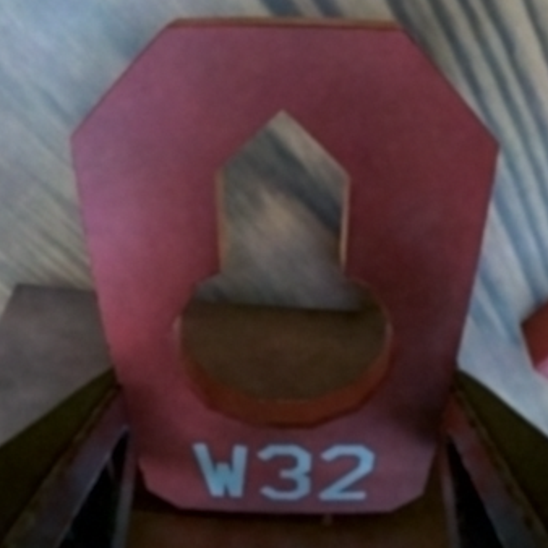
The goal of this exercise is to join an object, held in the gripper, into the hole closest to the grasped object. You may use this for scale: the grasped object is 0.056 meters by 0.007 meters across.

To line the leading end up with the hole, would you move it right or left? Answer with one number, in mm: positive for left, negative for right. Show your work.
Leading end at (285, 499), hole at (199, 501)
Gap along the axis ≈ 3.6 mm
Pushed straight in, it lands at (284, 506)
Its miss has a component of 84.5 px right
Scale that way ≈ 4.63 px/mm
Offset = 84.5 / 4.63 = 18.3 mm
Answer: 18.3
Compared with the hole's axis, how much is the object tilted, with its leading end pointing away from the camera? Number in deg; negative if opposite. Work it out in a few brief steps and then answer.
If it were straight, the object would be seen about 26° from end-on
It's seen about 34° from end-on
Its tail end leans 34 - 26 = 8° farther from the camera, so its leading end points closer to the camera
Answer: -8
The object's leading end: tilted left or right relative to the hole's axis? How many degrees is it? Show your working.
Leading end at (285, 499)
50 mm back along its center line: (283, 315)
If it were straight, that would be at (307, 347)
The difference has a component of 22.2 px left
At about 6.66 px/mm, that's 22.2 / 6.66 = 3.3 mm
Its tail end leans asin(3.3 / 50) = 4° that way, so its leading end points right
Answer: right, 4°
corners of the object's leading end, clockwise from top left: (178, 481), (393, 485), (397, 511), (173, 507)
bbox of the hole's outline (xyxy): [70, 471, 331, 524]
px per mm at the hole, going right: 4.6
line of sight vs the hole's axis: 26°
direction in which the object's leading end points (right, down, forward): [-0.03, 0.87, 0.49]
